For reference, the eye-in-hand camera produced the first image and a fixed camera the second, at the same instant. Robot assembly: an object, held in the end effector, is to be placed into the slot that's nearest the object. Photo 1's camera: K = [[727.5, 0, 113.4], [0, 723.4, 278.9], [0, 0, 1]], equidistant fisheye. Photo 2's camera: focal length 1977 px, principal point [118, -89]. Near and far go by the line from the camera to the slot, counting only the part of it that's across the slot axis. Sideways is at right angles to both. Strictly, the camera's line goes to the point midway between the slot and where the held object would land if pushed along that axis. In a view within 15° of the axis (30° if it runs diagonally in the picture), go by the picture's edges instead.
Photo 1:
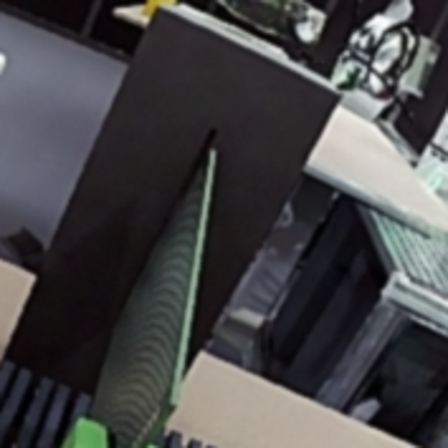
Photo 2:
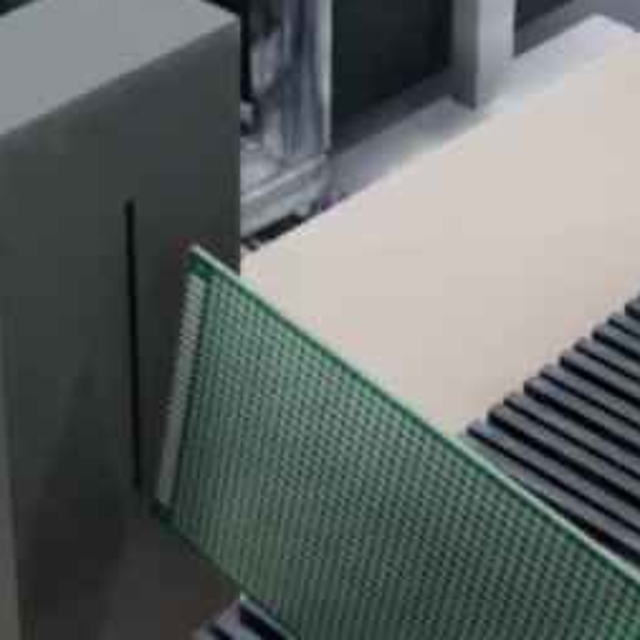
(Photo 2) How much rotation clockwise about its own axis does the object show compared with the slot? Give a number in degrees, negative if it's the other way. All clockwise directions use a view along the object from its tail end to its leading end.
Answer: +1
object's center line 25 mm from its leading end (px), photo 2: [255, 452]
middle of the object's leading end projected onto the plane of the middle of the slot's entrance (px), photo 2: [135, 361]
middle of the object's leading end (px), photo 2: [171, 384]
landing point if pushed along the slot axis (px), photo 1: [165, 230]
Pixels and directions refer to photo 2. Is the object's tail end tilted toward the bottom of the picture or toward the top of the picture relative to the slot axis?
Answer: down
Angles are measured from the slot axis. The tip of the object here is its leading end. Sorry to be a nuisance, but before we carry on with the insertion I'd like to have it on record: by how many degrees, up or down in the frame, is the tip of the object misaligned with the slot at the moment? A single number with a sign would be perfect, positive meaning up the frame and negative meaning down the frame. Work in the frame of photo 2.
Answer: +5°
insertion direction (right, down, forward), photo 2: [-0.68, -0.30, 0.67]
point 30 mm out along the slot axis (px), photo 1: [159, 257]
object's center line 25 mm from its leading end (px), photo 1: [153, 280]
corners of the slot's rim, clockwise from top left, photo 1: [211, 127], [218, 130], [125, 314], [119, 312]
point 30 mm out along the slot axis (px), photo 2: [231, 418]
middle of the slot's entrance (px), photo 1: [166, 226]
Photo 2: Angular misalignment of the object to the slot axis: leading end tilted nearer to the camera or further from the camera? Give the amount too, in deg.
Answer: 8 deg nearer
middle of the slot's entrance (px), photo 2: [134, 355]
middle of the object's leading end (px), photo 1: [162, 241]
